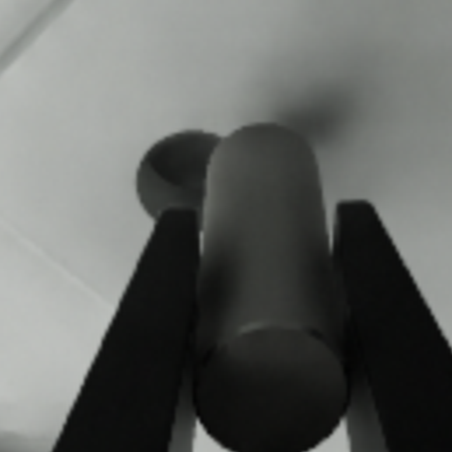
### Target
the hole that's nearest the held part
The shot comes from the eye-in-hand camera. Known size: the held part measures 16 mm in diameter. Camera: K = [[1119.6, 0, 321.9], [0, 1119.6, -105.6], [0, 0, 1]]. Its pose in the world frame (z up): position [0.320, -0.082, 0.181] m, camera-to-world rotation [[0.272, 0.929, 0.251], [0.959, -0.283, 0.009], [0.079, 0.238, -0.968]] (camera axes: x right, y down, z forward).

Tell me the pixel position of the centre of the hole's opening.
(192,182)

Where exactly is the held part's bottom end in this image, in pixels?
(263,173)

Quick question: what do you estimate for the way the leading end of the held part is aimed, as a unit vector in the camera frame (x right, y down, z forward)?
[-0.07, -0.21, 0.98]

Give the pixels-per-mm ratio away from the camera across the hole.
6.0

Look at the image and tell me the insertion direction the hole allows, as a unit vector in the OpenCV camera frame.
[-0.08, -0.24, 0.97]

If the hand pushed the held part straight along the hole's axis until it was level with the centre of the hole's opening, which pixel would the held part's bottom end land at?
(261,146)

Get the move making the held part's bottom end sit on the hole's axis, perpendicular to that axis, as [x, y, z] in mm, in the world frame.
[2.5, -11.6, 0.0]

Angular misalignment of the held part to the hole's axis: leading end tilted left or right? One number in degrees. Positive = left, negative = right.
-1

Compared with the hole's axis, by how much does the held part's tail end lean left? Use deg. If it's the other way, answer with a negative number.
+1

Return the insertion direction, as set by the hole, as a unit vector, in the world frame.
[0.00, 0.00, -1.00]

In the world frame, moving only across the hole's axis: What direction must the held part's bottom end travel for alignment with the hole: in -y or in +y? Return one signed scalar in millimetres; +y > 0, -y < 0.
-11.6

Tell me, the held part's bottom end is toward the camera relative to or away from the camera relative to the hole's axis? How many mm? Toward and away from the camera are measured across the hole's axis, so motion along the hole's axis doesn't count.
toward, 5.9 mm

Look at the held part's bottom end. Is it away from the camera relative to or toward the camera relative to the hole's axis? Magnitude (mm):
toward, 5.9 mm

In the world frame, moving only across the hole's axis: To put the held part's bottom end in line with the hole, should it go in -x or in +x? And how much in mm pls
+x, 2.5 mm

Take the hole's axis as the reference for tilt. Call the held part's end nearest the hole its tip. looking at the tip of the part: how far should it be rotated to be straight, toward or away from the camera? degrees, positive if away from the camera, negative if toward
-2°

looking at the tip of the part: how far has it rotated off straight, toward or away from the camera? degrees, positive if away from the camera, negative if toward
+2°

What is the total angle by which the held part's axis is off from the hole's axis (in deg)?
2°
